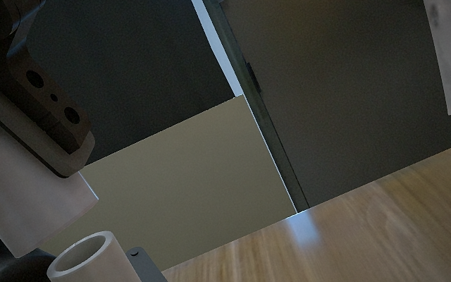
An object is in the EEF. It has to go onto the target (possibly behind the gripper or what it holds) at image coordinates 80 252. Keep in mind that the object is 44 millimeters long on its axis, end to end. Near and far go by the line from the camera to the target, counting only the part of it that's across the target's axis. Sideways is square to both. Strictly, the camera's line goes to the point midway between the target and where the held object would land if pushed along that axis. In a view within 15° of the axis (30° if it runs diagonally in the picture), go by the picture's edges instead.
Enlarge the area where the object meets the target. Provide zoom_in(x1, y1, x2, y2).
zoom_in(0, 82, 200, 282)
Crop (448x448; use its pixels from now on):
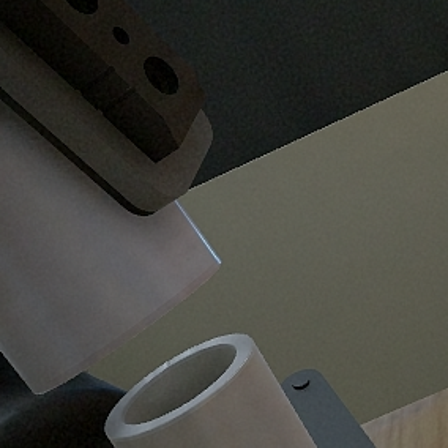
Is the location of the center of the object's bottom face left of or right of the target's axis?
left
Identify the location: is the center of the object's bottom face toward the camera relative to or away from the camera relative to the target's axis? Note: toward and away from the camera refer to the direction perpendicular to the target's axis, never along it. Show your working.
Bottom at (132, 326), target at (179, 381)
Gap along the axis ≈ 12.9 mm
Pushed straight on, it lands at (173, 391)
Its miss has a component of 4.7 px toward the camera
Scale that way ≈ 1.93 px/mm
Offset = 4.7 / 1.93 = 2.4 mm
Answer: toward
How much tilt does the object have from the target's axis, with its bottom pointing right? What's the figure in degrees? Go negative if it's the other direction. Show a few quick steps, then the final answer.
Bottom at (132, 326)
30 mm back along its center line: (18, 172)
If it were straight, that would be at (32, 164)
The difference has a component of 16.7 px left
At about 7.06 px/mm, that's 16.7 / 7.06 = 2.4 mm
Its tail end leans asin(2.4 / 30) = 5° that way, so its bottom points right
Answer: 5
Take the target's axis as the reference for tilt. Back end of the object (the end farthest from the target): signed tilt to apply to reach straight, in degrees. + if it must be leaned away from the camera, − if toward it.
-10°
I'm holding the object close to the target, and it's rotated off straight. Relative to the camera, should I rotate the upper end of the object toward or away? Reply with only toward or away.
toward
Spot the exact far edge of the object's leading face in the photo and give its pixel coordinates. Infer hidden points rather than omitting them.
(129, 318)
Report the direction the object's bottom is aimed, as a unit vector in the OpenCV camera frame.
[0.55, 0.83, 0.14]
